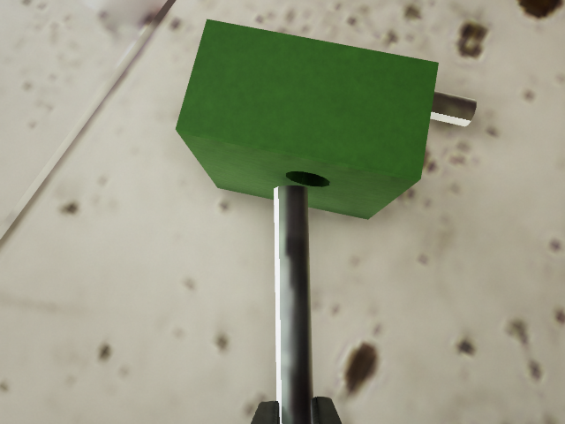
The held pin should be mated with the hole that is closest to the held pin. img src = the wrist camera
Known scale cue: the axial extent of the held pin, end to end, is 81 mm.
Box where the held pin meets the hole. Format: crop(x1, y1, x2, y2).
crop(200, 100, 390, 290)
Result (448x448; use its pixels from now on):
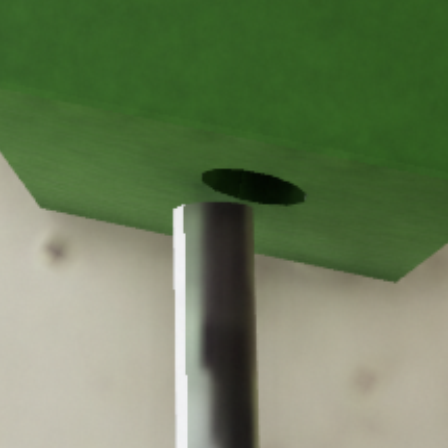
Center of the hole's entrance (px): [253, 187]
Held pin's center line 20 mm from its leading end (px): [216, 388]
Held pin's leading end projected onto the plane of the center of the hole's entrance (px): [217, 191]

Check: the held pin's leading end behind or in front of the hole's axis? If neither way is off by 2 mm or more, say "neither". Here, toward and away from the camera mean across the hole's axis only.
Behind

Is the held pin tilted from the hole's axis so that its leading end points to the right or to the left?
Left

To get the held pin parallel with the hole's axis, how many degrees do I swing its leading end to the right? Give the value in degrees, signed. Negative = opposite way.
13

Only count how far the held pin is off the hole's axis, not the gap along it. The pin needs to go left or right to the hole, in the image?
Right

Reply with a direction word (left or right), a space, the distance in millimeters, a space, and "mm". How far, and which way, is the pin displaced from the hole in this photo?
left 3.8 mm
